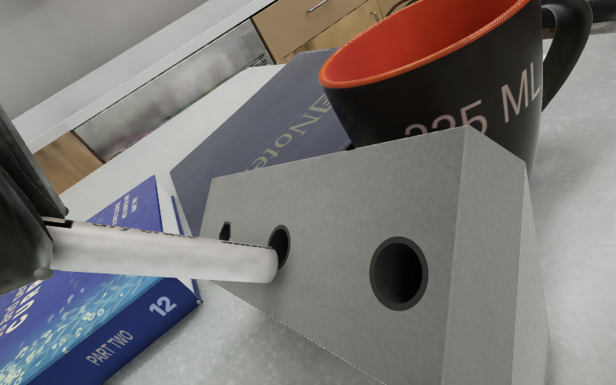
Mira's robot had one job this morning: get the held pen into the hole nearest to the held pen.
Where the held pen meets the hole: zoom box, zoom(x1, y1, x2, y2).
zoom(150, 170, 330, 350)
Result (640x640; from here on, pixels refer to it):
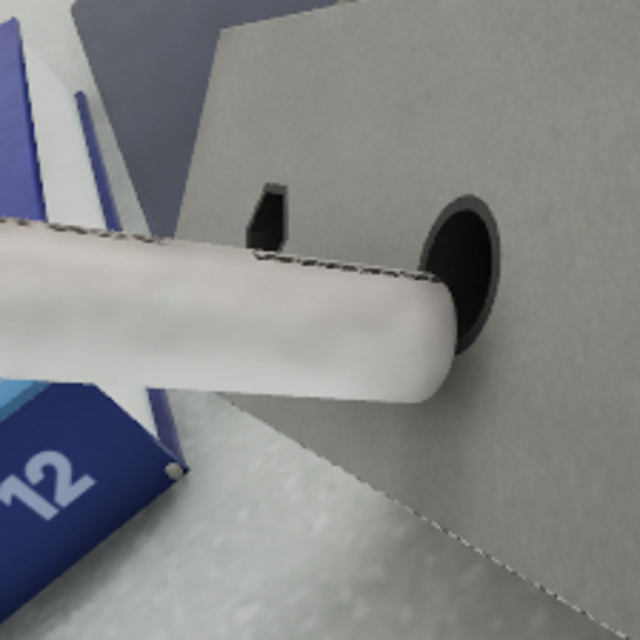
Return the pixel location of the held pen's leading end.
(428, 338)
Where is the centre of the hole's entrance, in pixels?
(456, 274)
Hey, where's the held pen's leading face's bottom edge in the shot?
(419, 403)
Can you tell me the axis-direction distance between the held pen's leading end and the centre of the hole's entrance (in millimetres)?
2.0 mm
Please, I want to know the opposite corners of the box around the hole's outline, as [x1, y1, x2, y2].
[422, 209, 492, 341]
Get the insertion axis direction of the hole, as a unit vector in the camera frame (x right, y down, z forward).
[0.80, 0.23, 0.55]
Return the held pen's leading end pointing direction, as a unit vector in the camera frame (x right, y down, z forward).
[0.80, 0.21, 0.56]
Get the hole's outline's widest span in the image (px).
133 px
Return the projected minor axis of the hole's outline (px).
67 px
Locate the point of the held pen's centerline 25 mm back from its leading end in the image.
(109, 306)
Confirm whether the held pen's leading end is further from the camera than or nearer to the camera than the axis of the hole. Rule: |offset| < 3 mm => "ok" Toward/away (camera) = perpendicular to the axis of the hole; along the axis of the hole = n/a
ok
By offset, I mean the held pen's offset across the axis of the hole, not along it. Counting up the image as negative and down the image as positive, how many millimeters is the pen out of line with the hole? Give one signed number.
+5.3 mm
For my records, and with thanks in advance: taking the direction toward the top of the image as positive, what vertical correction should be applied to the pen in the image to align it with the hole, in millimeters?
+5.3 mm
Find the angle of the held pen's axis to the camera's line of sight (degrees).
60 deg
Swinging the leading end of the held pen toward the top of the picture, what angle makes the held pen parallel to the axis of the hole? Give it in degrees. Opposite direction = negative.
-1
